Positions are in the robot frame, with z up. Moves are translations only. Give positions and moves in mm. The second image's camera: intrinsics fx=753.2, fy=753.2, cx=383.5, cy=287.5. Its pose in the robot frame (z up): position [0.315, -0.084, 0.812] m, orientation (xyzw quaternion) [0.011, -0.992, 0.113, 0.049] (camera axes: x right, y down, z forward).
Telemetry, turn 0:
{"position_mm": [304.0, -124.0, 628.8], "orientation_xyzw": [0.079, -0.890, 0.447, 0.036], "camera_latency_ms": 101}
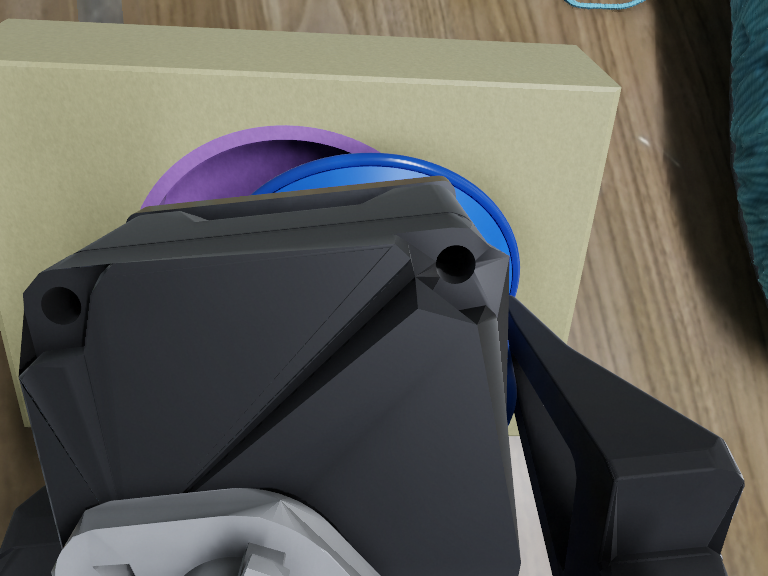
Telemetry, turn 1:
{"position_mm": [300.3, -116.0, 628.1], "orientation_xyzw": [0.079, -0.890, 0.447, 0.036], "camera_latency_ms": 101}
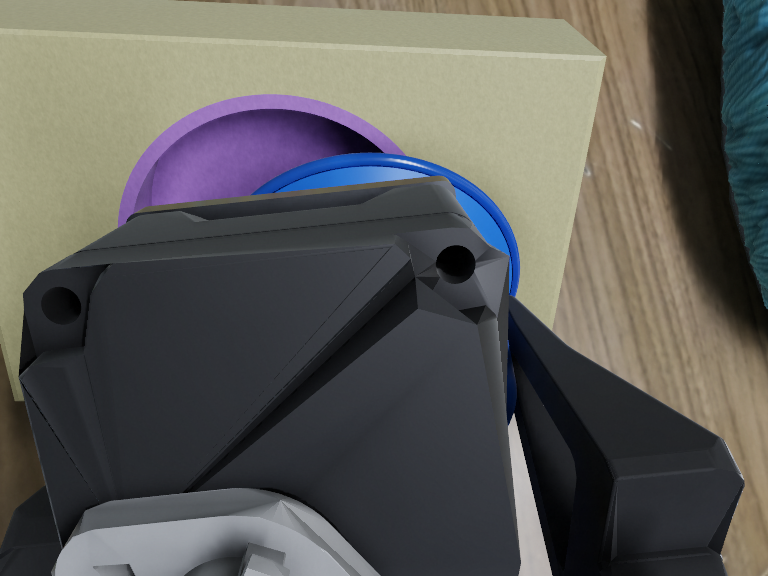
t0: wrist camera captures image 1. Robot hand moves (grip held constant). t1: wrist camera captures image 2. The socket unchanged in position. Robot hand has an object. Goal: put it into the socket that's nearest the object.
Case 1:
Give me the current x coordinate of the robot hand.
300.3 mm
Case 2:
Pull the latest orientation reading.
[0.079, -0.890, 0.447, 0.036]
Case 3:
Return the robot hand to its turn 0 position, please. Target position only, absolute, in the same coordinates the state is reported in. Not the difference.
[304.0, -124.0, 628.8]
